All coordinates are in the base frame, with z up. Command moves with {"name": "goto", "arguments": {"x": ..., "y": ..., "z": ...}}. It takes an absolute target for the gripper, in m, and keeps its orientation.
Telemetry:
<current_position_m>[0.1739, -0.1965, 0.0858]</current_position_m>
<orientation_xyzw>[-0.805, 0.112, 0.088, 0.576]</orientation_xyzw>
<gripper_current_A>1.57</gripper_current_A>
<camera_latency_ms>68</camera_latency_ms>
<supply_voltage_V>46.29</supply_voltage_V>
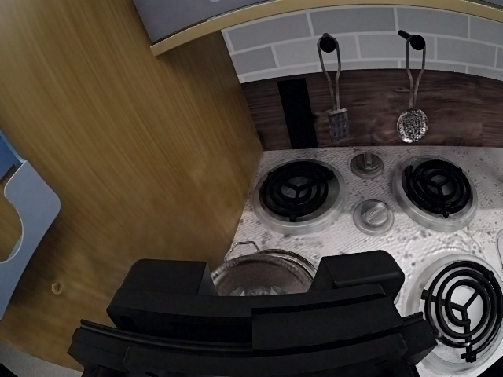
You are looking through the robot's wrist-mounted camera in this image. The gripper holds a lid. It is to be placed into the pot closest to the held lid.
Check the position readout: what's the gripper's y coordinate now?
-0.1965
